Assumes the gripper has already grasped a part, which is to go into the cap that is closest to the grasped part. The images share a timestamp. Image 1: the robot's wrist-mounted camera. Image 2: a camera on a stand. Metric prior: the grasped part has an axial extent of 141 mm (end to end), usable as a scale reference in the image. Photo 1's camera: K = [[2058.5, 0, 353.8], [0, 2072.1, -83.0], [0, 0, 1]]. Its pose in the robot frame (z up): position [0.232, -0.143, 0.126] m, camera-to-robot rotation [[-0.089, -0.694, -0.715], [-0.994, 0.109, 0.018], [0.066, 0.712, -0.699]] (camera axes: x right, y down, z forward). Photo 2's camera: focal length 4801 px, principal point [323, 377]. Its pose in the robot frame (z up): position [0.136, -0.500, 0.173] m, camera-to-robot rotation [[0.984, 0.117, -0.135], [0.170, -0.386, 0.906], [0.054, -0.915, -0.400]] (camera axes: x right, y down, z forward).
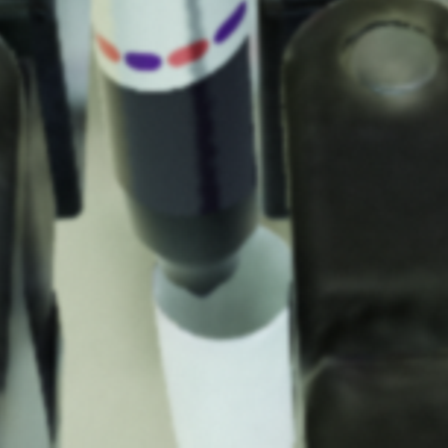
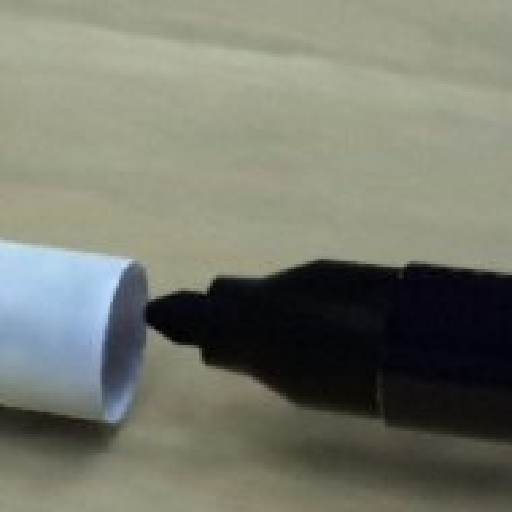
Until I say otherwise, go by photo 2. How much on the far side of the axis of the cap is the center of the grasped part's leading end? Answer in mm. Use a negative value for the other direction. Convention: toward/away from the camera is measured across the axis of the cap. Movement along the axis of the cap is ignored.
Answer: 1.2
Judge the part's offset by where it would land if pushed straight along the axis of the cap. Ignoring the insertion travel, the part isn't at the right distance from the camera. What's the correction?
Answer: Bring it closer to the camera.
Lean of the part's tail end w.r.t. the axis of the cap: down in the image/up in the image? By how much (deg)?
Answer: 1 deg up
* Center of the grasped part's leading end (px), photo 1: [202, 291]
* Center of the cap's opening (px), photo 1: [224, 278]
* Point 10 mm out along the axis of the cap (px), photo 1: [219, 218]
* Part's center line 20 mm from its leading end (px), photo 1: [193, 170]
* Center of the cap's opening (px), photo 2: [124, 341]
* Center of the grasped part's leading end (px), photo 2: [143, 311]
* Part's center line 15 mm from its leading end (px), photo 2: [308, 333]
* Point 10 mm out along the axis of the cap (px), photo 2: [235, 358]
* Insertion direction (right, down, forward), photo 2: [-0.97, -0.15, 0.22]
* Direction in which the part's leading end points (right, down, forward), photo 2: [-0.96, -0.13, 0.23]
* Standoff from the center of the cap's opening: 0.9 mm
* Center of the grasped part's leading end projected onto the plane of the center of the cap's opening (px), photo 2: [132, 310]
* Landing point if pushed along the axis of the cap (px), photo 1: [203, 297]
